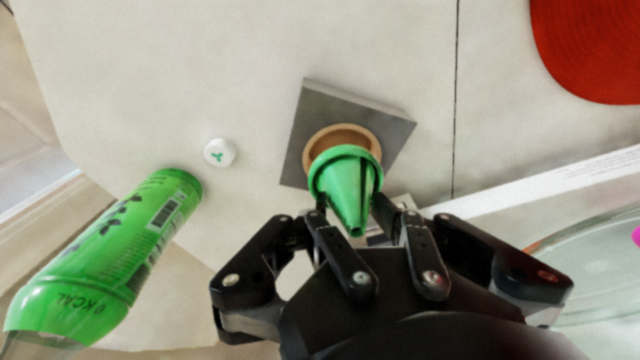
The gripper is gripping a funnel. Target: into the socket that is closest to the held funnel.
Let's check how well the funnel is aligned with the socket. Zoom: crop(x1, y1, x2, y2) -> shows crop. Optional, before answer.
crop(220, 90, 430, 300)
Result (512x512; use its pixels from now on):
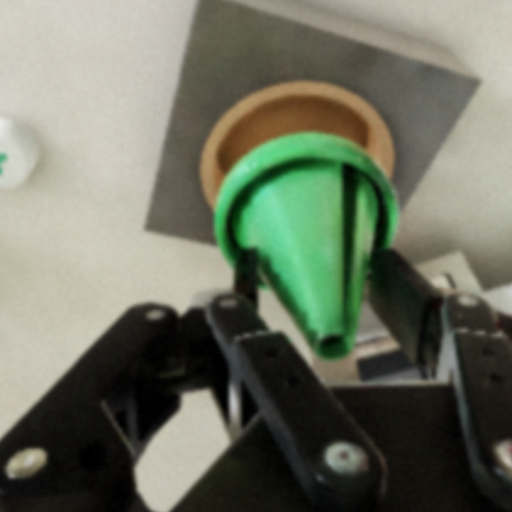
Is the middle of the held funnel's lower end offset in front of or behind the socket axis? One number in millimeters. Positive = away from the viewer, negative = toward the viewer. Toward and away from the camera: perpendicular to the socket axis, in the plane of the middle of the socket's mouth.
+6.2
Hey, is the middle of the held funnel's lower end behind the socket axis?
yes
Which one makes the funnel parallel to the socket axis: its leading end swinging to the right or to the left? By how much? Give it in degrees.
1° right
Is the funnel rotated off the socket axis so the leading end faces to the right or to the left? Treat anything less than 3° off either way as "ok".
ok
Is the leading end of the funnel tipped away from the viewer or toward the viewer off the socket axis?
away
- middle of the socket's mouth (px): (296, 174)
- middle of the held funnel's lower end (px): (303, 214)
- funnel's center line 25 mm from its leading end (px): (311, 252)
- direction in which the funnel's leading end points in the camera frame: [-0.02, -0.55, 0.84]
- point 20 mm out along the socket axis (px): (302, 201)
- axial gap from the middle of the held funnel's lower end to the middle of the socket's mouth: 20.3 mm
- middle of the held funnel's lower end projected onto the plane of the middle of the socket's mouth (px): (298, 186)
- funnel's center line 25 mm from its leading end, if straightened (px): (311, 256)
